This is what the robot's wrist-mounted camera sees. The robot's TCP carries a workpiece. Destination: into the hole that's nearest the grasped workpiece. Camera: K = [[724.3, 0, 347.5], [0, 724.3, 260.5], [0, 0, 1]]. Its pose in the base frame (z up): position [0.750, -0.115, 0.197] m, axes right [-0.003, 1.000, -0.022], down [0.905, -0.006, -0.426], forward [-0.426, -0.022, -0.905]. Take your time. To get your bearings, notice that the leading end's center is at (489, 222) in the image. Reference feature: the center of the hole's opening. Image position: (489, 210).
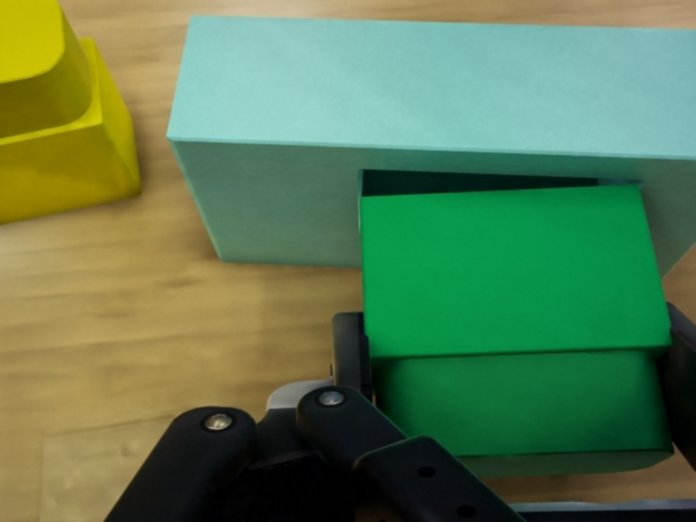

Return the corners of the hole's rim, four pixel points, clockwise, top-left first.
(357, 168), (646, 180), (603, 245), (359, 235)
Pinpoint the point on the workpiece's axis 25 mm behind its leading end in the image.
(501, 318)
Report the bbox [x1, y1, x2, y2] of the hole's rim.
[357, 168, 646, 245]
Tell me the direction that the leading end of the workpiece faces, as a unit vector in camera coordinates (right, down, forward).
[-0.03, -0.91, 0.42]
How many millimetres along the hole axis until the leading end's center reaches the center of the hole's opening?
3.7 mm
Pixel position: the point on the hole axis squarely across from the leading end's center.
(489, 223)
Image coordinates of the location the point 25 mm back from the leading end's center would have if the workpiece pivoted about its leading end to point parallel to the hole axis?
(491, 318)
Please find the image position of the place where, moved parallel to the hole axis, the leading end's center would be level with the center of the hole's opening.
(489, 209)
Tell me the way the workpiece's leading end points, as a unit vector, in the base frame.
[-1.00, -0.03, 0.00]
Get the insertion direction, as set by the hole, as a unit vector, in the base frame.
[-1.00, 0.06, 0.00]
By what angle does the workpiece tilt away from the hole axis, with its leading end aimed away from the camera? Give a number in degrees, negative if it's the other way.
-1
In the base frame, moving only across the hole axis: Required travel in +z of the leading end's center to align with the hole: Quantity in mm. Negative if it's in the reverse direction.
-0.3
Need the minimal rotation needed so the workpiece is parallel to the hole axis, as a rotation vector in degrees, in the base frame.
[0, 0, -5]
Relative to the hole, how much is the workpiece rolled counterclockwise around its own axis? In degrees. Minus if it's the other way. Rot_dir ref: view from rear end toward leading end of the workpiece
1
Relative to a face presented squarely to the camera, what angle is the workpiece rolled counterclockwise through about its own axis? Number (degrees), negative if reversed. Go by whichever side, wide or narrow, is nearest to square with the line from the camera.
-11
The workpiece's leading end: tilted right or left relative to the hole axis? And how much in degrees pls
5 degrees left
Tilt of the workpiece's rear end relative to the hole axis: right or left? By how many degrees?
5 degrees right
